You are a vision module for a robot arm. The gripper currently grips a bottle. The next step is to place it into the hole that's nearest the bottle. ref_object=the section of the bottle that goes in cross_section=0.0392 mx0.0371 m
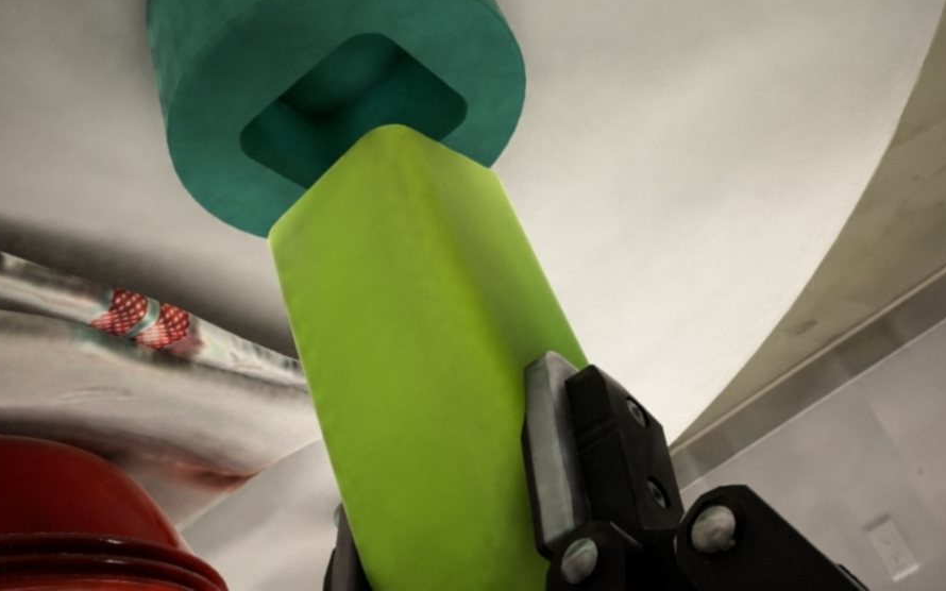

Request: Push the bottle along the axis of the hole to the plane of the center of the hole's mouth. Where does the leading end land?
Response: (358, 131)
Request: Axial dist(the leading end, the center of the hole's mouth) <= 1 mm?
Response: No
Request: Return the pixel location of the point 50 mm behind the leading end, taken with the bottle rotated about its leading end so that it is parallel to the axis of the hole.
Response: (460, 420)
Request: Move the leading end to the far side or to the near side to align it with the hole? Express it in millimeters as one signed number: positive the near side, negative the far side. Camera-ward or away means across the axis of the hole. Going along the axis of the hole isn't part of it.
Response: 1.5
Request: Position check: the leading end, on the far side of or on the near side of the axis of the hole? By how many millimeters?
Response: Far side, 1.5 mm
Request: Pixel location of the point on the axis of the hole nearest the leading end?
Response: (384, 204)
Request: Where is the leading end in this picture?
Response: (386, 209)
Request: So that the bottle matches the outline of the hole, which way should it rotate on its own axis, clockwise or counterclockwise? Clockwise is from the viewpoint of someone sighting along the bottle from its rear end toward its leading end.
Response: Clockwise
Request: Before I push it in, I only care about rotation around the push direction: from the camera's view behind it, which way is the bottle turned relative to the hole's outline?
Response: Counterclockwise
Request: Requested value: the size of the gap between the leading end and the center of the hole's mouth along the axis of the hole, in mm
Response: 23.2 mm
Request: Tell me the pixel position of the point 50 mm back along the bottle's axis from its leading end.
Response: (463, 419)
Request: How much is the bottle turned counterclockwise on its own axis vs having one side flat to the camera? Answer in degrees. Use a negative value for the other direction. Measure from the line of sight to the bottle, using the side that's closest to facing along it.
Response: 35
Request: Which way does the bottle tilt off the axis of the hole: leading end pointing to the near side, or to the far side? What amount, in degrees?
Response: 0°
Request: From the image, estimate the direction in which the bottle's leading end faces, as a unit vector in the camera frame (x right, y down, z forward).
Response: [-0.34, -0.75, 0.57]
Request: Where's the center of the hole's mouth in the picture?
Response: (357, 126)
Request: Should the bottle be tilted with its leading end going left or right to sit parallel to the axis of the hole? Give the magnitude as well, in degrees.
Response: Right, 1°
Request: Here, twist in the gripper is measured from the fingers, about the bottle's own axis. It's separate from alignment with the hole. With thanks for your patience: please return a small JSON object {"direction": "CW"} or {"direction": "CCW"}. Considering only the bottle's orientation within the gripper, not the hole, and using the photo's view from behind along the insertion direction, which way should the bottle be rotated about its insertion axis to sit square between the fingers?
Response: {"direction": "CW"}
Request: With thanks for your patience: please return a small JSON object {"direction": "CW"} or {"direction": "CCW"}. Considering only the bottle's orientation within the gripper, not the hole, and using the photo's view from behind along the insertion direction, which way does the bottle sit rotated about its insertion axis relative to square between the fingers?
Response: {"direction": "CCW"}
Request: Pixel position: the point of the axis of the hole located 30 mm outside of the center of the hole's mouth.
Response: (393, 229)
